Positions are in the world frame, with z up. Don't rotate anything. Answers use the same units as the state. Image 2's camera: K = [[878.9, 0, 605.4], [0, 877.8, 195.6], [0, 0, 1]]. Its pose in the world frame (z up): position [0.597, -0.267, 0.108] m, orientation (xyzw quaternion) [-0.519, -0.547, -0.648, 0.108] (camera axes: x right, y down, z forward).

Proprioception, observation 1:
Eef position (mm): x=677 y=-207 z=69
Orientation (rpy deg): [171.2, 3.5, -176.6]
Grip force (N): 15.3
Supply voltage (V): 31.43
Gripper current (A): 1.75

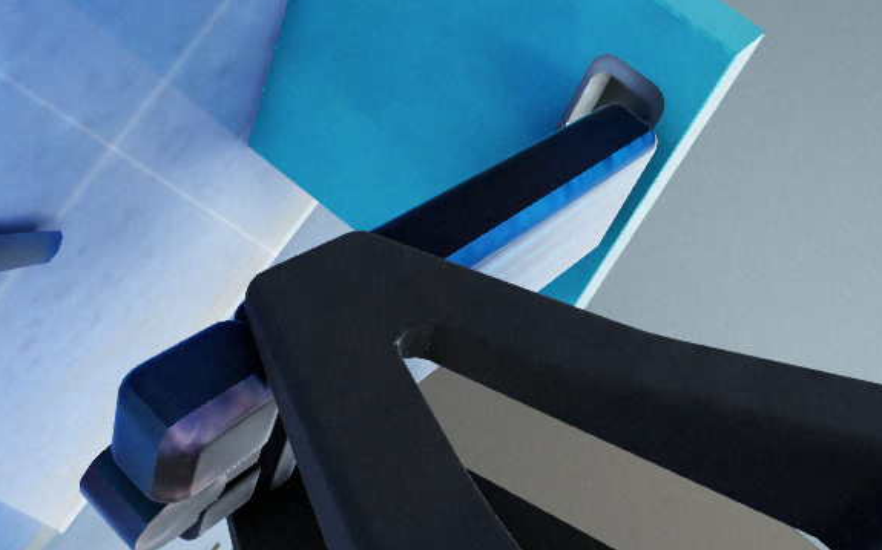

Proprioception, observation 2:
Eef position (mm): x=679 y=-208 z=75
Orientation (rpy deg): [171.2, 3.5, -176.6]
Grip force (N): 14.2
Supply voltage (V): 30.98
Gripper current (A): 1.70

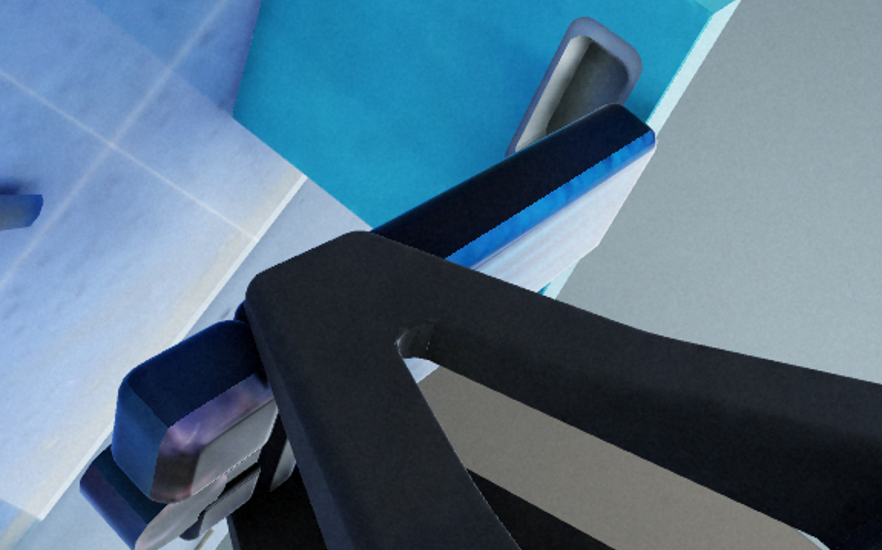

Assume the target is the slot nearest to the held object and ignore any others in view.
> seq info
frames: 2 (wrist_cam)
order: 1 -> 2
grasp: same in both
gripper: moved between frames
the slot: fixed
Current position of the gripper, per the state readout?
x=679 y=-208 z=75
